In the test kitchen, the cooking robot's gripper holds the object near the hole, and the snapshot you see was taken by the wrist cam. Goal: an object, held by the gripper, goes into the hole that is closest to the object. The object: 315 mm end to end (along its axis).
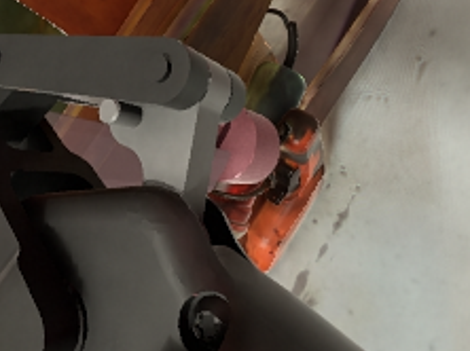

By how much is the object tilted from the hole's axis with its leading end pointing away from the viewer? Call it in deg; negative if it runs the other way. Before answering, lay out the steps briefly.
If it were straight, the object would be seen about 29° from end-on
It's seen about 29° from end-on
Its back end leans 29 - 29 = 0°
Final answer: 0

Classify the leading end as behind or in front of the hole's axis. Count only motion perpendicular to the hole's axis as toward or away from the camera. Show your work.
Leading end at (220, 172), hole at (219, 140)
Gap along the axis ≈ 0.8 mm
Pushed straight in, it lands at (221, 173)
Its miss has a component of 6.9 px toward the viewer
Scale that way ≈ 1.17 px/mm
Offset = 6.9 / 1.17 = 5.9 mm
Final answer: In front
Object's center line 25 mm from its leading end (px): (203, 170)
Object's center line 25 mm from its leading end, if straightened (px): (203, 170)
